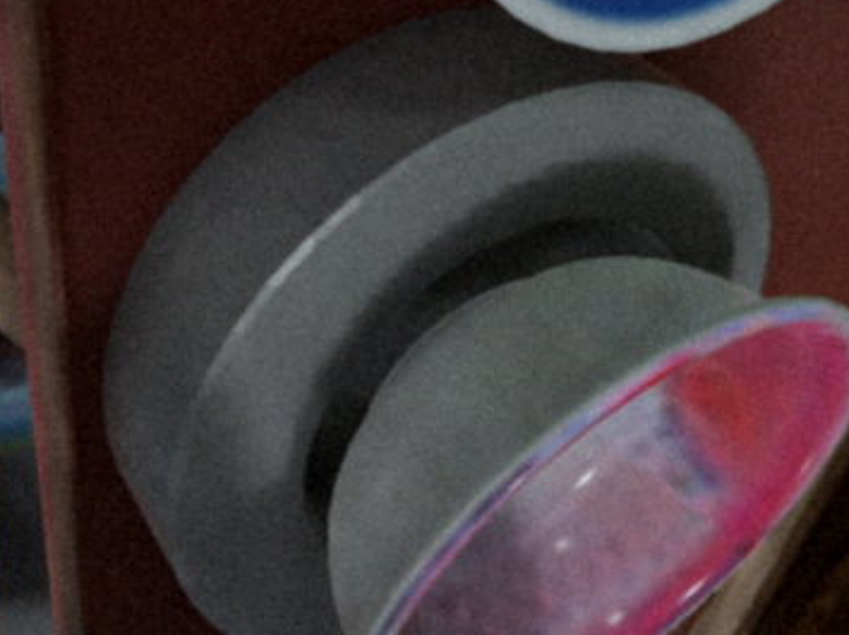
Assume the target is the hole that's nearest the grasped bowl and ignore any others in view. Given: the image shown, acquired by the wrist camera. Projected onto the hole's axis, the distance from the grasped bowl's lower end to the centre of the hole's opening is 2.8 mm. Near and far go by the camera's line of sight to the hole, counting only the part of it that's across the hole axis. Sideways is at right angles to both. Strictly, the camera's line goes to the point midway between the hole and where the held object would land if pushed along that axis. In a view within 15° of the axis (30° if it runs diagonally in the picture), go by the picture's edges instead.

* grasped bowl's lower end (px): (480, 387)
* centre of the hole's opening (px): (507, 412)
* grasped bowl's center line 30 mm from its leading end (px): (605, 531)
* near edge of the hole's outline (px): (408, 302)
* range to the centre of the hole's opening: 17.3 cm
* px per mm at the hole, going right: 6.1
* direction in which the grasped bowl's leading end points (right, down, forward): [-0.57, -0.65, 0.50]
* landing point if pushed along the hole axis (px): (469, 376)
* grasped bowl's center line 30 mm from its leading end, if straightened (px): (602, 523)
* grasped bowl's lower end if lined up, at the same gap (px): (517, 423)
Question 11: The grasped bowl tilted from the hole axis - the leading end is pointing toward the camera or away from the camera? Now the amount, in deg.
toward, 5°
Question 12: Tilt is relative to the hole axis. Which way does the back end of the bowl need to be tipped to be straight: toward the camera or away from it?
The back end needs to be tipped toward the camera.
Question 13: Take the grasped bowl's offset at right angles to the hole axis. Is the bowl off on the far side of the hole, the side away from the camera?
No
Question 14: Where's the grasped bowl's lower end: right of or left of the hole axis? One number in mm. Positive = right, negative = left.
-1
